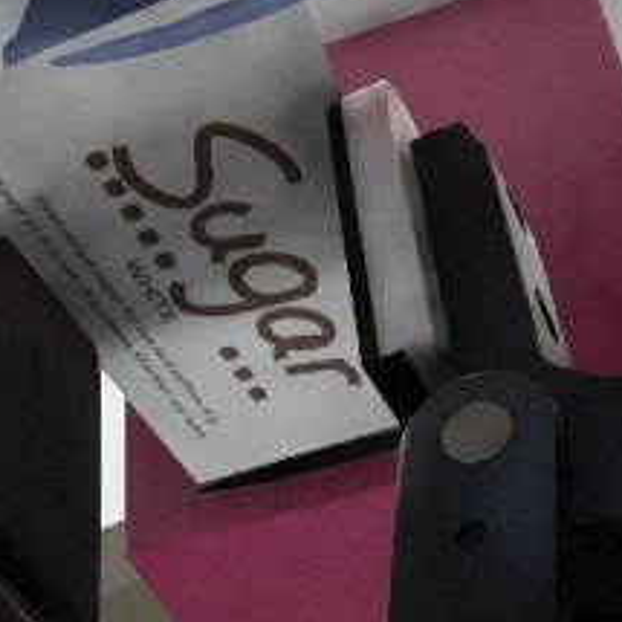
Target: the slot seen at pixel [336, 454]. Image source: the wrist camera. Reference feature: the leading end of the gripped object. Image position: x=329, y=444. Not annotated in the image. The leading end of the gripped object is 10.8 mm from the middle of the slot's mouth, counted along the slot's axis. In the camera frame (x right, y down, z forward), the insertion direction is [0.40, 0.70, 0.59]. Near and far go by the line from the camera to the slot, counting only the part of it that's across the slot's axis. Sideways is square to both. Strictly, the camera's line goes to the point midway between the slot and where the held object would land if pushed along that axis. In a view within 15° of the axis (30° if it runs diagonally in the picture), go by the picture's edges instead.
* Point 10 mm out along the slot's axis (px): x=309, y=408
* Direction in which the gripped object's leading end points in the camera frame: [0.44, 0.73, 0.53]
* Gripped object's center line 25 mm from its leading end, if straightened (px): x=251, y=312
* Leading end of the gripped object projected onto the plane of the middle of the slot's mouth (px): x=359, y=495
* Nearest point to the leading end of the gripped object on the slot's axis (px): x=306, y=404
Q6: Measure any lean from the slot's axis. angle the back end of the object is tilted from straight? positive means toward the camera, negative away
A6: -4°
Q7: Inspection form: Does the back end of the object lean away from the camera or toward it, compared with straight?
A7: The back end leans 4° away from the camera.
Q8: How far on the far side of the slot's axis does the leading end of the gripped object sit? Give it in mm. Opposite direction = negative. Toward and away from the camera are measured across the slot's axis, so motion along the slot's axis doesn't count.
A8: -7
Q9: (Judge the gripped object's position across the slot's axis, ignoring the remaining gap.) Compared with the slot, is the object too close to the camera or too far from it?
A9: Too close
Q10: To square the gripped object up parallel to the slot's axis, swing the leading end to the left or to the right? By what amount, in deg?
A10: Left, 1 deg
